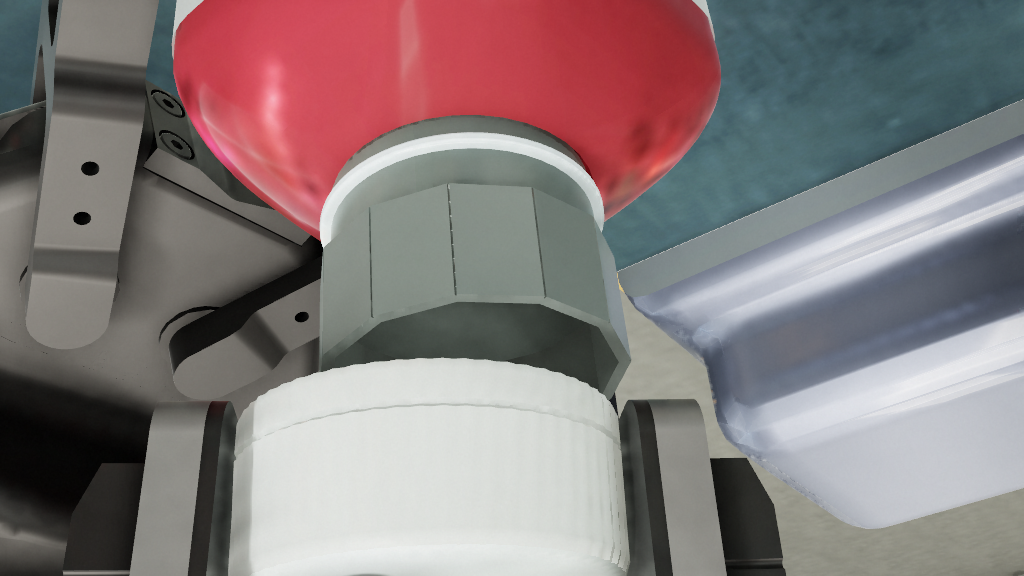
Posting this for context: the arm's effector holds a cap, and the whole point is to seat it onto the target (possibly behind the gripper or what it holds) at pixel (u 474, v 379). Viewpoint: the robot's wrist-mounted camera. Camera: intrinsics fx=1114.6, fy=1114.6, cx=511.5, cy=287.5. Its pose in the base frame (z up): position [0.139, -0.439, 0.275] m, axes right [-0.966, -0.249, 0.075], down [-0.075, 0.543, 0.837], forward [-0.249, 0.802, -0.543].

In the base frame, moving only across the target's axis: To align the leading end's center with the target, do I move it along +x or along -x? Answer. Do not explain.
-x
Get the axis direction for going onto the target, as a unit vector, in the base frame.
[0.00, 0.00, -1.00]
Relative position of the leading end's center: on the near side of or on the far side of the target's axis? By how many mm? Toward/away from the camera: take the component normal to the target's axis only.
near side, 0.6 mm
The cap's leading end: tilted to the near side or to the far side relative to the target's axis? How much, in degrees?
near side, 7°
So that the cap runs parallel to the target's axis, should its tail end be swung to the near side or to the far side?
near side
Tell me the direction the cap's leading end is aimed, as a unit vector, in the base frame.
[0.01, -0.13, -0.99]
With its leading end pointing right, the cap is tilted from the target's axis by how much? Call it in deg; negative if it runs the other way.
1
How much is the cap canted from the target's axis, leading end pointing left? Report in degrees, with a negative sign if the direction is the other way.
-1
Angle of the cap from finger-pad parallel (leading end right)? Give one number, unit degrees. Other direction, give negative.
-1
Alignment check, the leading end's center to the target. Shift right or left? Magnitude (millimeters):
right, 5.2 mm
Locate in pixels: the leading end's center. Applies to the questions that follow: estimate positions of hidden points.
(429, 428)
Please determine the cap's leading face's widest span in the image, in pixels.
381 px
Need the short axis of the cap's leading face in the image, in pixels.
125 px
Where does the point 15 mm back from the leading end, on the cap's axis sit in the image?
(431, 567)
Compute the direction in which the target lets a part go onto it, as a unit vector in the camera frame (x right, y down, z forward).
[-0.07, -0.84, 0.54]
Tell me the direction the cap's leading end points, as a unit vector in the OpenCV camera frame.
[-0.05, -0.90, 0.43]
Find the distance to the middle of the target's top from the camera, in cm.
12.6 cm
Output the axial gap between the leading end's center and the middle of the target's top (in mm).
6.0 mm
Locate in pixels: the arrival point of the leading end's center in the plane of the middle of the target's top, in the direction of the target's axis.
(427, 379)
